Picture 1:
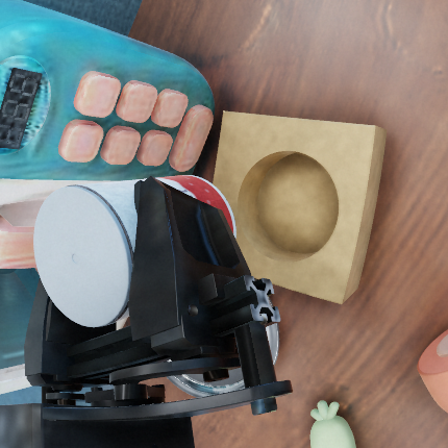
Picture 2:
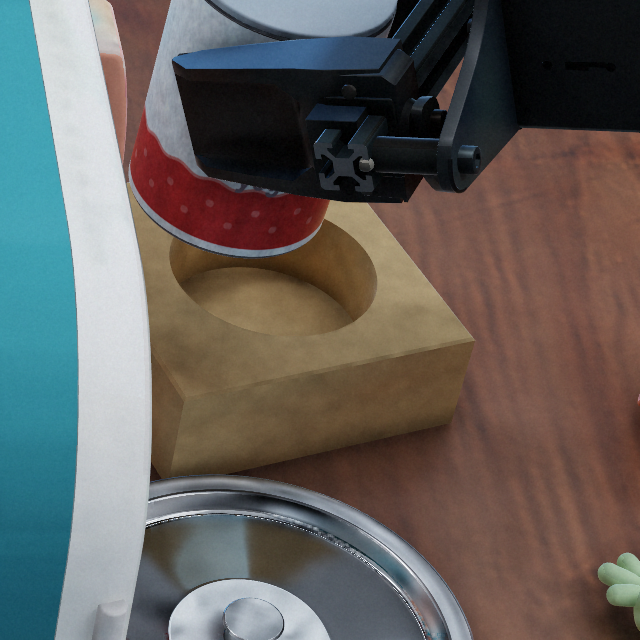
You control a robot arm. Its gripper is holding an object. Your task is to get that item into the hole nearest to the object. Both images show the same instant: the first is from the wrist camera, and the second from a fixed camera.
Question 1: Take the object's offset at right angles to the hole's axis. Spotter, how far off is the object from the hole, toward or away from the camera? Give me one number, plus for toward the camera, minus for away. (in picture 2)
+23 mm
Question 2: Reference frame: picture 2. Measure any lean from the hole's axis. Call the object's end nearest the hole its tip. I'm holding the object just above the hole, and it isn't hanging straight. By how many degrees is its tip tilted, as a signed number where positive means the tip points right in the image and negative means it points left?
-5°
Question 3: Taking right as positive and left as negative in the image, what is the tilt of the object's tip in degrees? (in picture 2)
-5°
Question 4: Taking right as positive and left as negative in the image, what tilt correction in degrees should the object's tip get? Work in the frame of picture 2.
5°
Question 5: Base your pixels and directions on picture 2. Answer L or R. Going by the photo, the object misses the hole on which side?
L
